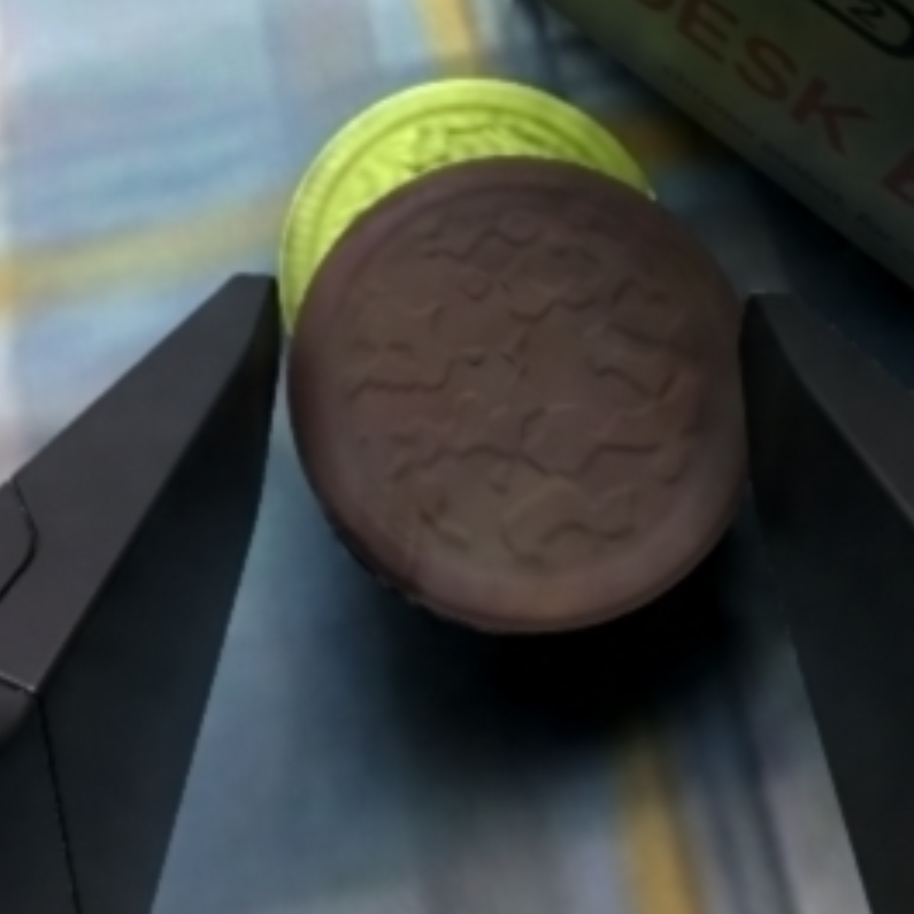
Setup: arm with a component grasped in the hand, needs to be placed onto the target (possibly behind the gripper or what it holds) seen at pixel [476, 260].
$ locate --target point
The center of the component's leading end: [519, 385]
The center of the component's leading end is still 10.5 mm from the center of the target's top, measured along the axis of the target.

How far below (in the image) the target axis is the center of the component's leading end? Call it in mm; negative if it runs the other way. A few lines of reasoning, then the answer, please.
Leading end at [519, 385], target at [476, 260]
Gap along the axis ≈ 10.5 mm
Pushed straight on, it lands at [516, 399]
Its miss has a component of 139.7 px toward the bottom of the picture
Scale that way ≈ 9.19 px/mm
Offset = 139.7 / 9.19 = 15.2 mm
Final answer: 15.2
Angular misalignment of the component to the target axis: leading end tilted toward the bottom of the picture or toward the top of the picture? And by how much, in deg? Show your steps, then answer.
Leading end at [519, 385]
10 mm back along its center line: [525, 356]
If it were straight, that would be at [522, 369]
The difference has a component of 12.8 px toward the top of the picture
At about 11.19 px/mm, that's 12.8 / 11.19 = 1.1 mm
Its rear end leans asin(1.1 / 10) = 6° that way, so its leading end points toward the bottom of the picture
Final answer: down, 6°
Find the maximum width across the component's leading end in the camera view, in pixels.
466 px
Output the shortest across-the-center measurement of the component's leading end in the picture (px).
445 px
